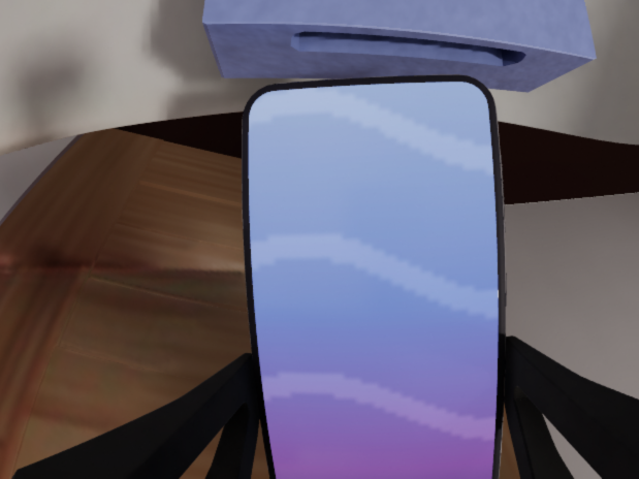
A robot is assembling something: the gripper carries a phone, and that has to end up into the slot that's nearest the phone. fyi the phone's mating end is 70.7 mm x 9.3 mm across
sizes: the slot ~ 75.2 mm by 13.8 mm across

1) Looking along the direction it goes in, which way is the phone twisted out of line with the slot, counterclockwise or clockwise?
It's twisted 15° counterclockwise out of line.
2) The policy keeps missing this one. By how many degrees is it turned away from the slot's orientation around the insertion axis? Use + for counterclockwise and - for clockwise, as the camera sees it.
15°
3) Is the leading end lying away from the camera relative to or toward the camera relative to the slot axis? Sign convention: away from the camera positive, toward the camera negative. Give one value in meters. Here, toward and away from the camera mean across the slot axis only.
-0.009
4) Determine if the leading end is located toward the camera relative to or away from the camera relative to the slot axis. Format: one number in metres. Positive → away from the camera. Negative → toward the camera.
-0.009
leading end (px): (367, 78)
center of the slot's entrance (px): (416, 48)
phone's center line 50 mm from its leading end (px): (373, 263)
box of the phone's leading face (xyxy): [260, 71, 473, 88]
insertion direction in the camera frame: [-0.03, -1.00, 0.09]
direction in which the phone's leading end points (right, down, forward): [-0.04, -1.00, 0.08]
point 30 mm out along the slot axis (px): (422, 145)
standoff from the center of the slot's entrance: 0.012 m
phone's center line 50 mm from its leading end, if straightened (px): (373, 263)
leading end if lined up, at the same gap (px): (419, 86)
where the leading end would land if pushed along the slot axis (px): (366, 38)
